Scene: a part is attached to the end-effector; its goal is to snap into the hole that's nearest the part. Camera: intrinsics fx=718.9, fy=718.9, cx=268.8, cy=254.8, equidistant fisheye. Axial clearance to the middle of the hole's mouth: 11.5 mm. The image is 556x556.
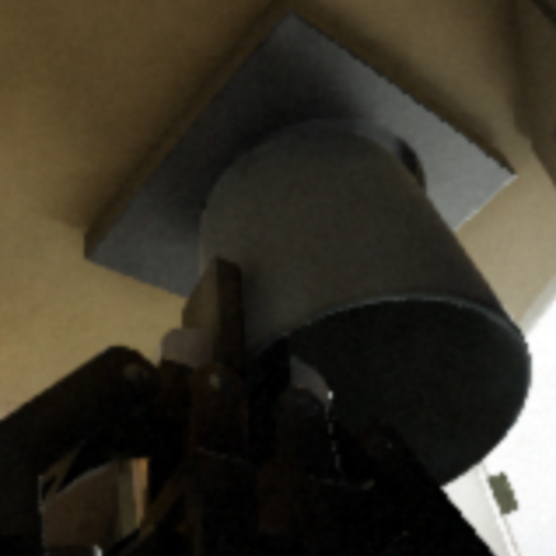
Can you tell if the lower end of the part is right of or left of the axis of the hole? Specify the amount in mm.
2.9 mm left

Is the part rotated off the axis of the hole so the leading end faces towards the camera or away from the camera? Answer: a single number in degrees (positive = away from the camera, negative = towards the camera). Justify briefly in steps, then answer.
If it were straight, the part would be seen about 46° from end-on
It's seen about 36° from end-on
Its tail end leans 46 - 36 = 10° towards the camera, so its leading end points away from the camera
Final answer: 10

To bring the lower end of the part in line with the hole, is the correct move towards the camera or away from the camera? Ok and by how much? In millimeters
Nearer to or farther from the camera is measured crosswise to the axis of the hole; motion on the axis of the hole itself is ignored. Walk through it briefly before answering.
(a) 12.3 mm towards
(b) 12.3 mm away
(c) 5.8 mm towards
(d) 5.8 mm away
Leading end at x=312, y=228, hole at x=316, y=214
Gap along the axis ≈ 11.5 mm
Pushed straight in, it lands at x=304, y=206
Its miss has a component of 11.4 px towards the camera
Scale that way ≈ 1.97 px/mm
Offset = 11.4 / 1.97 = 5.8 mm
Final answer: d

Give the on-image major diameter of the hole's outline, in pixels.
232

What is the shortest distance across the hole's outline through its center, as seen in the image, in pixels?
166

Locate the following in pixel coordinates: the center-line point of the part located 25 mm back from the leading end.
x=326, y=272
